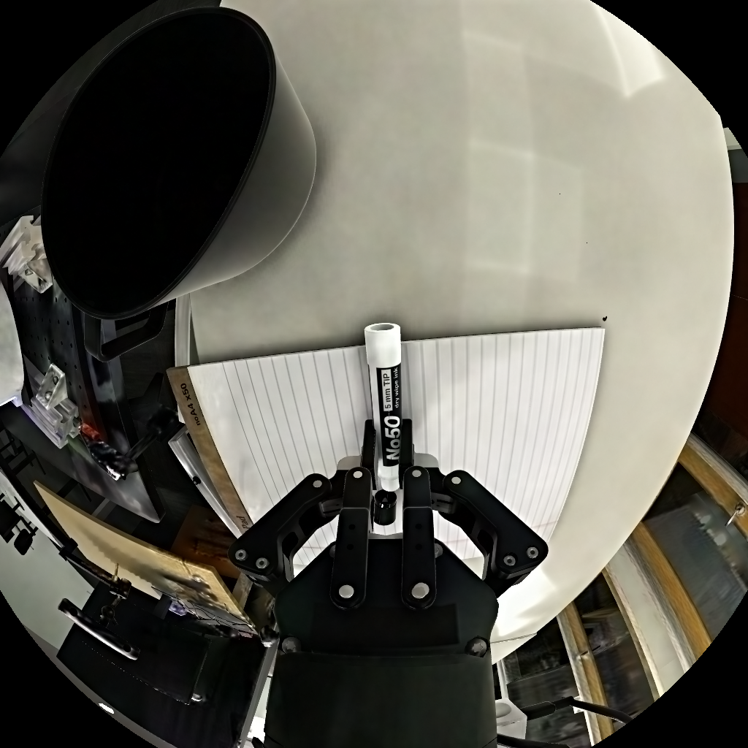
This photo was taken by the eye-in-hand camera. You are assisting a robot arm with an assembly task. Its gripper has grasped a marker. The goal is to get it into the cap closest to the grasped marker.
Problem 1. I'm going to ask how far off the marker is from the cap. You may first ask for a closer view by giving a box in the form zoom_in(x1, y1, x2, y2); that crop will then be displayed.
zoom_in(330, 430, 430, 530)
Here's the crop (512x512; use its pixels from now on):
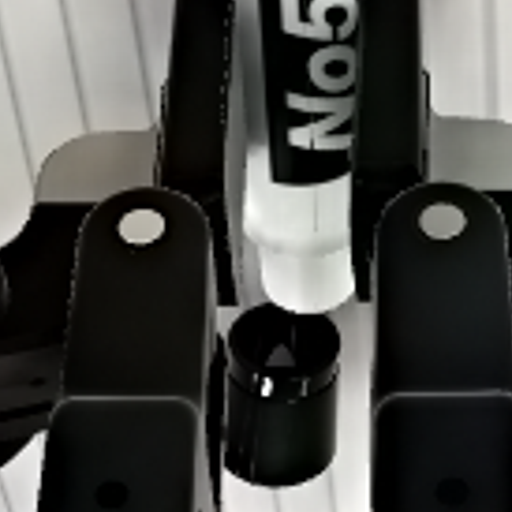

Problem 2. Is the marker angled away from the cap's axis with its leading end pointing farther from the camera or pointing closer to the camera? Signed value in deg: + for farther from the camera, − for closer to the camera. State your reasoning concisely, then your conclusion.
If it were straight, the marker would be seen about 46° from end-on
It's seen about 44° from end-on
Its rear end leans 46 - 44 = 2° closer to the camera, so its leading end points farther from the camera
Answer: 2

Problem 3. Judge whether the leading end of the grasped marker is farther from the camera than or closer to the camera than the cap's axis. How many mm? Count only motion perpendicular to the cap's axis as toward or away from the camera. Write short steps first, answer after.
Leading end at [309, 280], cap at [284, 338]
Gap along the axis ≈ 12.9 mm
Pushed straight in, it lands at [302, 347]
Its miss has a component of 7.5 px closer to the camera
Scale that way ≈ 5.19 px/mm
Offset = 7.5 / 5.19 = 1.4 mm
Answer: 1.4 mm closer

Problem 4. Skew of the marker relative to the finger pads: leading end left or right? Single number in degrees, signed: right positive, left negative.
1

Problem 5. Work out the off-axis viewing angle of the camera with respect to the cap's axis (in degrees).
44

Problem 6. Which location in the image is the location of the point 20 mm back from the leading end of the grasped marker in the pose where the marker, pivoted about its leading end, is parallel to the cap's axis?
[320, 163]
